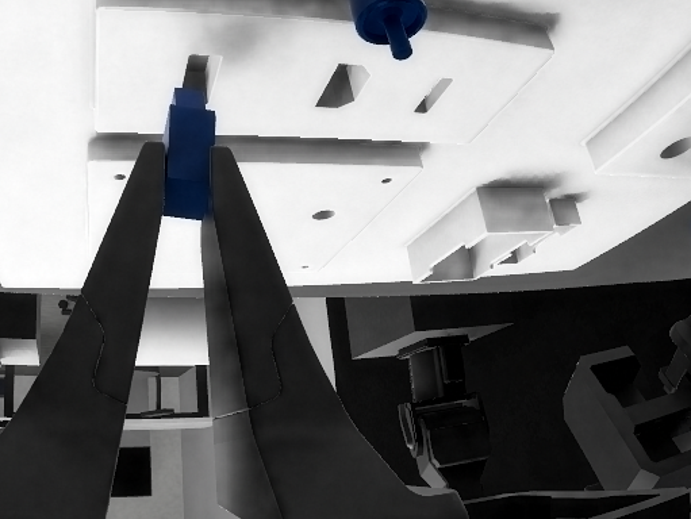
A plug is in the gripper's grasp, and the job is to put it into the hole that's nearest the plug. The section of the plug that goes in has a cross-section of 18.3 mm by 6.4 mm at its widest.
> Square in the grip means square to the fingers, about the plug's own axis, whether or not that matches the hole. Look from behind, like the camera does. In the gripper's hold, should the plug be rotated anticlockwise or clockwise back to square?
It should be rotated anticlockwise by 6 degrees.
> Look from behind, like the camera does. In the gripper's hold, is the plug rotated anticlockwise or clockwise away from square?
It's rotated clockwise by 6 degrees.
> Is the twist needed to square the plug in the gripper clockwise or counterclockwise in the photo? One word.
counterclockwise
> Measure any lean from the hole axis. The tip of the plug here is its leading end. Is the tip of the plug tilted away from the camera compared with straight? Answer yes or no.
yes
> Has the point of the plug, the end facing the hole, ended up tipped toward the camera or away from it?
Away from it
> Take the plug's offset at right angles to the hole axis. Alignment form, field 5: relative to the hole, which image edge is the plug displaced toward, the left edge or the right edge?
Left edge
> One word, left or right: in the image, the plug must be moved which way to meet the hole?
right
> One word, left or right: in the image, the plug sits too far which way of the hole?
left
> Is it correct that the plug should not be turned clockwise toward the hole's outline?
Yes
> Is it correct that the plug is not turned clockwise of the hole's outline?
No
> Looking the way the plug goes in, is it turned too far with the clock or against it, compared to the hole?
With it
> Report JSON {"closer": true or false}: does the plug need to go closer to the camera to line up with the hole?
{"closer": false}
